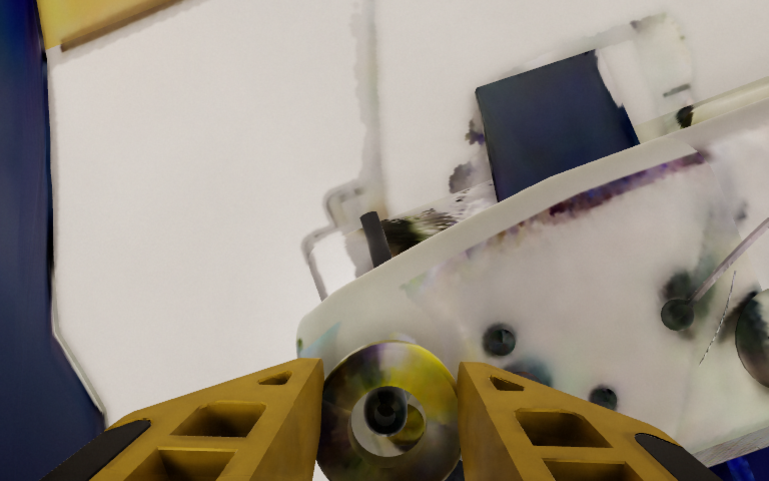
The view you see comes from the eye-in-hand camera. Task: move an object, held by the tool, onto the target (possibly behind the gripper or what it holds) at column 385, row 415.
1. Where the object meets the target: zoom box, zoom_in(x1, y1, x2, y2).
zoom_in(260, 231, 510, 481)
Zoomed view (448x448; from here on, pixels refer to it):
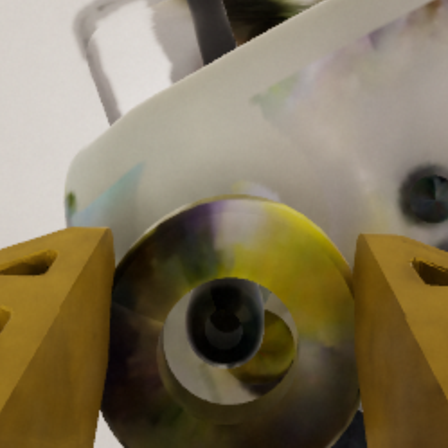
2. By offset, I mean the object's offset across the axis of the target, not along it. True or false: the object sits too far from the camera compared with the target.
False
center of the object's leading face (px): (227, 332)
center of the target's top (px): (224, 329)
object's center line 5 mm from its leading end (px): (226, 348)
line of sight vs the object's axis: 22 deg
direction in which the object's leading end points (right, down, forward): [0.03, 0.04, 1.00]
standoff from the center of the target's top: 5 mm
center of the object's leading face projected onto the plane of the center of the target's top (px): (228, 318)
